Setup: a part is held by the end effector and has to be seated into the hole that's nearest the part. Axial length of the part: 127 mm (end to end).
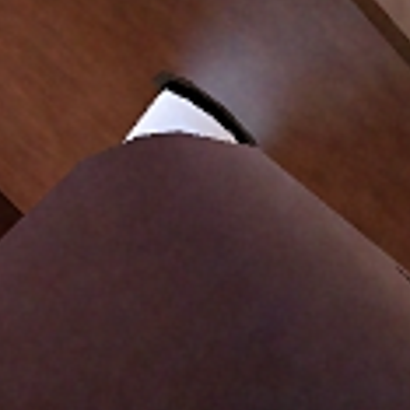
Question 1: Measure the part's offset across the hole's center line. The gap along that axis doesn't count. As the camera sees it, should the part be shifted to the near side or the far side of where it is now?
the far side

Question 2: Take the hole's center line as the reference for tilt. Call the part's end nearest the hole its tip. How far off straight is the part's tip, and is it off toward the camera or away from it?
5°, toward the camera

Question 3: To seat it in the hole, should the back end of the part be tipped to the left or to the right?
left
